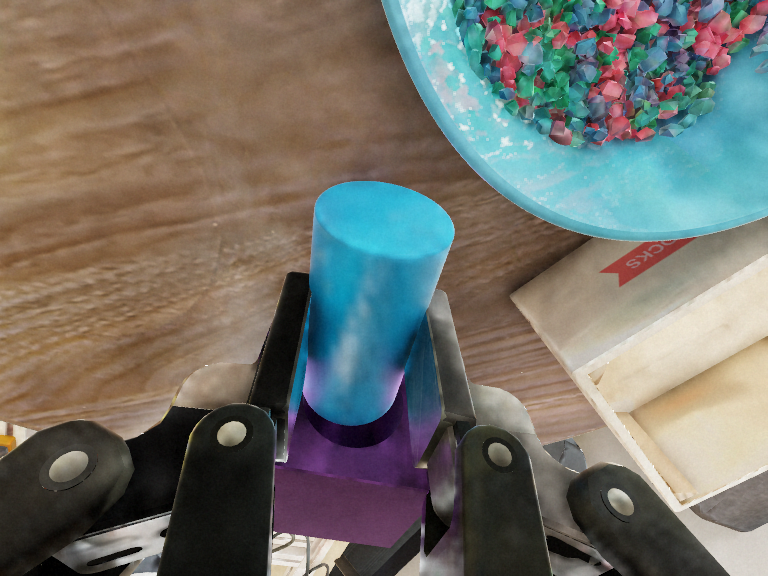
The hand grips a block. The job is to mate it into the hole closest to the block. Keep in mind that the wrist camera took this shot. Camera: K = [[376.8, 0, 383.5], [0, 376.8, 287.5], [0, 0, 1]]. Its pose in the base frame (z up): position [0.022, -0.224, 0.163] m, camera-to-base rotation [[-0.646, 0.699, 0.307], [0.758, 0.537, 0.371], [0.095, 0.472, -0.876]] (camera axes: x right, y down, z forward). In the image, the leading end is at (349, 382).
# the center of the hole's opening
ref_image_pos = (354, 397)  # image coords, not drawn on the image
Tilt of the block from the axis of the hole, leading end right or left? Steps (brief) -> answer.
Leading end at (349, 382)
50 mm back along its center line: (378, 251)
If it were straight, that would be at (392, 256)
The difference has a component of 15.0 px left
At about 4.51 px/mm, that's 15.0 / 4.51 = 3.3 mm
Its tail end leans asin(3.3 / 50) = 4° that way, so its leading end points right
Final answer: Right
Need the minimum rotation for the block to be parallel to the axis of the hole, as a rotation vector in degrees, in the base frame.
[-1, 0, -4]
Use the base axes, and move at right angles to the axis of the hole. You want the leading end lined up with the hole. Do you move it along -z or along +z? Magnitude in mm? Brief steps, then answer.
Move right ≈ 2.9 mm, along [-0.38, 0.89, 0.26]
Move farther from the camera ≈ -1.5 mm, along [-0.33, 0.13, -0.93]
z: 2.9 × 0.26 + -1.5 × -0.93 = 2.1 mm
Final answer: +z, 2.1 mm
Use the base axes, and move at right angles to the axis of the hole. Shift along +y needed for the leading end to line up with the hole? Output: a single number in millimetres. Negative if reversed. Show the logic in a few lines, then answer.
Move right ≈ 2.9 mm, along [-0.38, 0.89, 0.26]
Move farther from the camera ≈ -1.5 mm, along [-0.33, 0.13, -0.93]
y: 2.9 × 0.89 + -1.5 × 0.13 = 2.4 mm
Final answer: 2.4
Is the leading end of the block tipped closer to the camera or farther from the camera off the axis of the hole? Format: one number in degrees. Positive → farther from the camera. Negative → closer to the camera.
0
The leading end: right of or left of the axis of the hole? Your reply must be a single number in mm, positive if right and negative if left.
-2.9
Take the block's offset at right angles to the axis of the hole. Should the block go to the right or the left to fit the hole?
It should go to the right.
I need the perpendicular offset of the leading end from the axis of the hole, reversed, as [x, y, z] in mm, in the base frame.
[-0.6, 2.4, 2.2]
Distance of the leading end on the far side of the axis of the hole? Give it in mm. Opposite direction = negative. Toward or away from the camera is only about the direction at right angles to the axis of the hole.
1.5
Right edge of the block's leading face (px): (395, 396)
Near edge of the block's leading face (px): (334, 424)
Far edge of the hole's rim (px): (367, 359)
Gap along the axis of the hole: 4.5 mm
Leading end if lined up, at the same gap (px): (357, 389)
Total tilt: 4 deg
